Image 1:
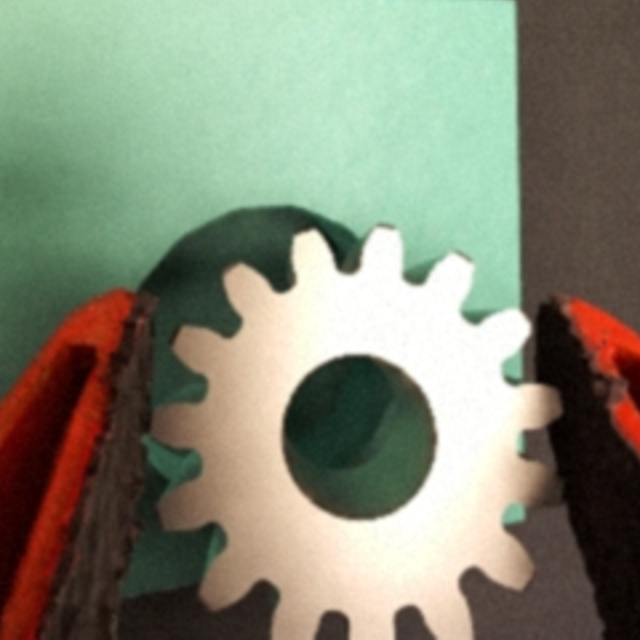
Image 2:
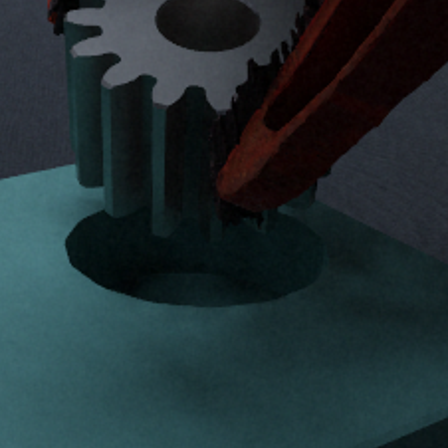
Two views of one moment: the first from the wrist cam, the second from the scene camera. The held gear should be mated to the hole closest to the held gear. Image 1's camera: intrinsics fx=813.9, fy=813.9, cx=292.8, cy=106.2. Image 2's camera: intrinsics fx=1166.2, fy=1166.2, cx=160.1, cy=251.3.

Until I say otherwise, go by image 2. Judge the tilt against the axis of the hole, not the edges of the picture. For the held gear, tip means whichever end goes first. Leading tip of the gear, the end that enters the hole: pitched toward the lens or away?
Away
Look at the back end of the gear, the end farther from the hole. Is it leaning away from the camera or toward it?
Toward it
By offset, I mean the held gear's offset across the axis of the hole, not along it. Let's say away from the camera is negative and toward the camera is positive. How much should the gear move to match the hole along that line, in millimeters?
+6.2 mm
